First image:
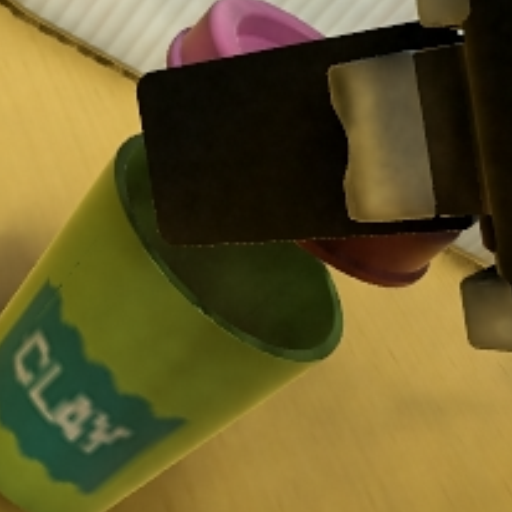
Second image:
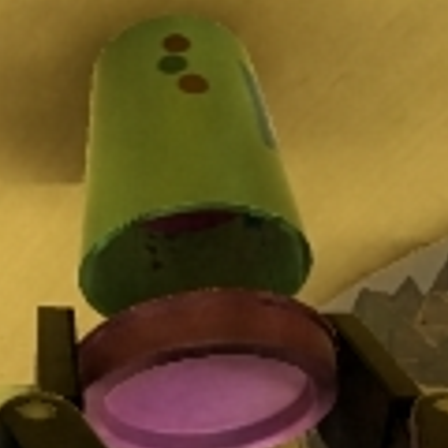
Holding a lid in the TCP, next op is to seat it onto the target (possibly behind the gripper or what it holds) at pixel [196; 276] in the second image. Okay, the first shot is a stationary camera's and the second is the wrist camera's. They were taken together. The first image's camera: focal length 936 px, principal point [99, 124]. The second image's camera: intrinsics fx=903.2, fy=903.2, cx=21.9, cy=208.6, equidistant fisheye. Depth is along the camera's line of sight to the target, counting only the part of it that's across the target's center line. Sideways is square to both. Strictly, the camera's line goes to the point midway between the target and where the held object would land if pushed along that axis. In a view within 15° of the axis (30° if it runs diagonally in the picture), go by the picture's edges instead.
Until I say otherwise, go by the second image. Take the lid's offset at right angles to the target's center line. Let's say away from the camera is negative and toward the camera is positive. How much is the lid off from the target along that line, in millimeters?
-2.1 mm
